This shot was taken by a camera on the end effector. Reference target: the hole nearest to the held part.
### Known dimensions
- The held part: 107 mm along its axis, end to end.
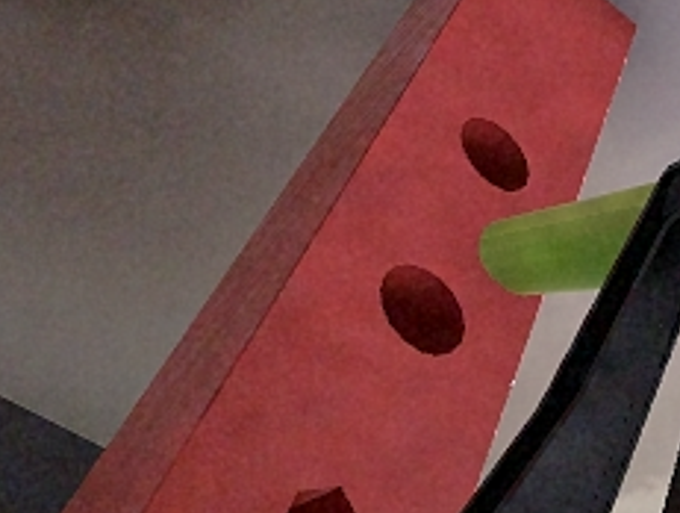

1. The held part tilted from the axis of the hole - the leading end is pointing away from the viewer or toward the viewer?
away
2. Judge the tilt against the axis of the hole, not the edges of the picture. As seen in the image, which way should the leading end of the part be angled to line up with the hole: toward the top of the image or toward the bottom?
bottom
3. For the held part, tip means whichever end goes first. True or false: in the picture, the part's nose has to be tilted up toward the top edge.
False
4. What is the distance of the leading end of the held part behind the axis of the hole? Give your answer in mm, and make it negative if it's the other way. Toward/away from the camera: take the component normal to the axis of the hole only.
0.1
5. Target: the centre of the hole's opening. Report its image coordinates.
(423,309)
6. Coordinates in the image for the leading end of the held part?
(503,259)
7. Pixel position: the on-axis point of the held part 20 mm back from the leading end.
(568,249)
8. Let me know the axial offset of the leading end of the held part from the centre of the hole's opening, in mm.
26.4
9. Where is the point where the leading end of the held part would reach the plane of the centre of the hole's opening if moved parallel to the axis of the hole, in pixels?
(422,305)
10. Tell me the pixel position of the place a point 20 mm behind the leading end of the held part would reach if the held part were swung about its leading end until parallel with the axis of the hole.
(573,219)
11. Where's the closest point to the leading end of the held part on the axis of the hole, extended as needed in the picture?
(504,263)
